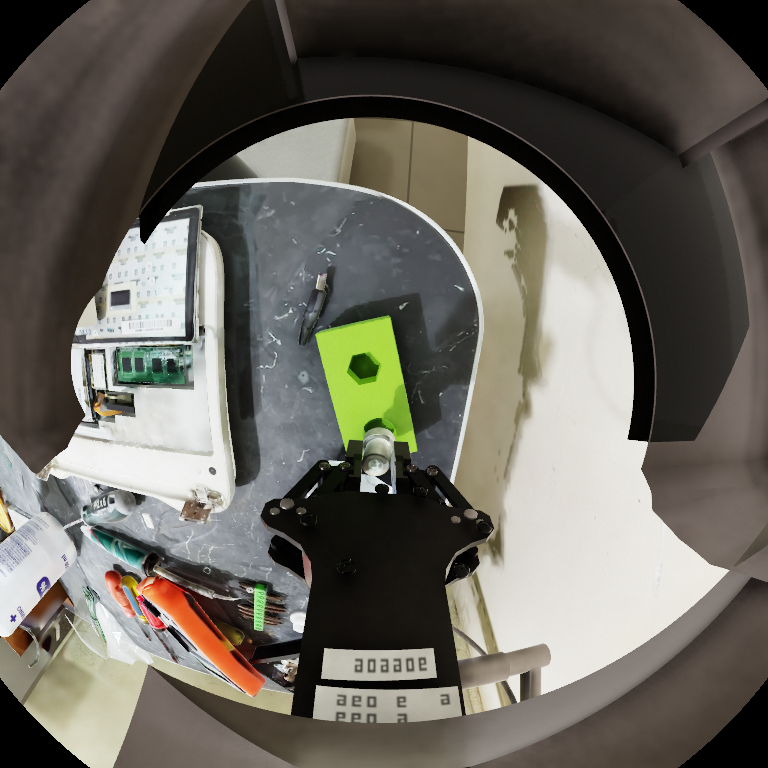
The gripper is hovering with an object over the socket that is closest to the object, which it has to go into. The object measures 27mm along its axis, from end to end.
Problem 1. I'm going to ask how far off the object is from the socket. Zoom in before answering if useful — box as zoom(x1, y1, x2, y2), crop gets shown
zoom(330, 380, 430, 480)
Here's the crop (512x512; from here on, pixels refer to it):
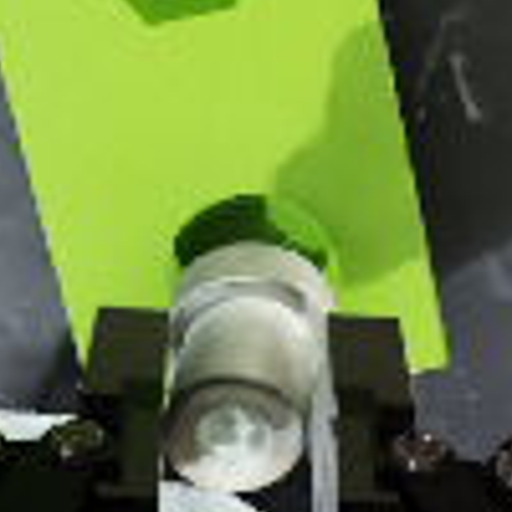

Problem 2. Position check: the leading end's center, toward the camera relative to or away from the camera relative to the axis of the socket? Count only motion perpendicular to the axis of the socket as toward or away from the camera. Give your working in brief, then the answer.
Leading end at (252, 312), socket at (253, 277)
Gap along the axis ≈ 14.6 mm
Pushed straight in, it lands at (251, 266)
Its miss has a component of 11.7 px toward the camera
Scale that way ≈ 7.16 px/mm
Offset = 11.7 / 7.16 = 1.6 mm
=> Toward

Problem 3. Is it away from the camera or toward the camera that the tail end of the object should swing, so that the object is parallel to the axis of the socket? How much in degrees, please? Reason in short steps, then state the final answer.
If it were straight, the object would be seen about 24° from end-on
It's seen about 34° from end-on
Its tail end leans 34 - 24 = 10° away from the camera, so its leading end points toward the camera
=> 10 deg toward

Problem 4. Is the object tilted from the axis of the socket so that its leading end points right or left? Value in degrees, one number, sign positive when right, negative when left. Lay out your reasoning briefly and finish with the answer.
Leading end at (252, 312)
20 mm back along its center line: (252, 413)
If it were straight, that would be at (253, 386)
The difference has a component of 2.5 px left
At about 9.1 px/mm, that's 2.5 / 9.1 = 0.3 mm
Its tail end leans asin(0.3 / 20) = 1° that way, so its leading end points right
=> +1

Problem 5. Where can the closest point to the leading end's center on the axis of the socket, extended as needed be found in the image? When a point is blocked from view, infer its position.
(254, 324)
